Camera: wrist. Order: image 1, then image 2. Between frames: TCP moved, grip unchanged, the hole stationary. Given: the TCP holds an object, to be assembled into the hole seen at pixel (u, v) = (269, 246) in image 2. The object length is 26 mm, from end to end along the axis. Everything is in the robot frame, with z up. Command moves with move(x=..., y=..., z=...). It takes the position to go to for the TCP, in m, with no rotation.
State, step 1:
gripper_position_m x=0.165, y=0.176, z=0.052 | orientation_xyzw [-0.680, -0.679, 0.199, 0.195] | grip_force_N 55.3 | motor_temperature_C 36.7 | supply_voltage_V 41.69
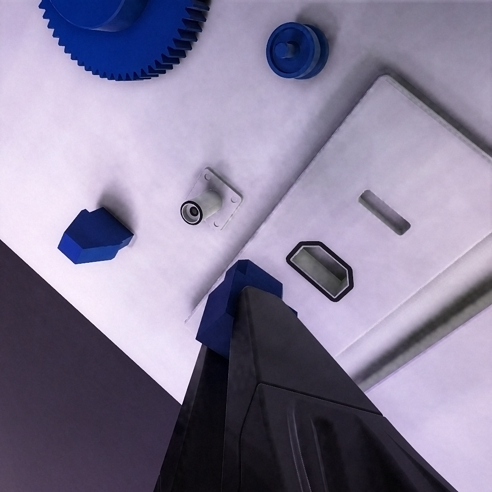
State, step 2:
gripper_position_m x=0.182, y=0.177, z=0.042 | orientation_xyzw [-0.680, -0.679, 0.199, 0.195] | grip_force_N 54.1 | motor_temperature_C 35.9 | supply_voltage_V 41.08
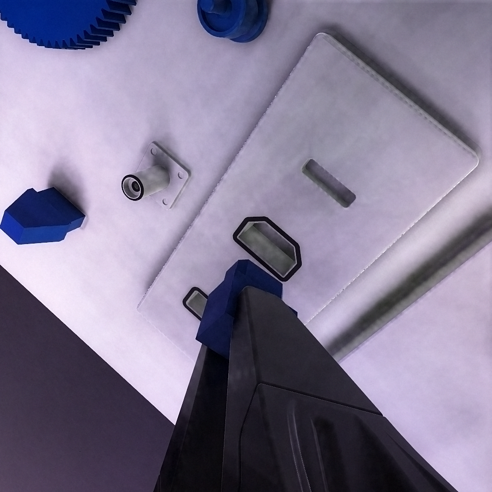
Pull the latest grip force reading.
54.1 N

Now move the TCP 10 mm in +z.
move(x=0.182, y=0.177, z=0.052)

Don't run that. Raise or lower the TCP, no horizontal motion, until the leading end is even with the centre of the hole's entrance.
move(x=0.182, y=0.177, z=0.030)
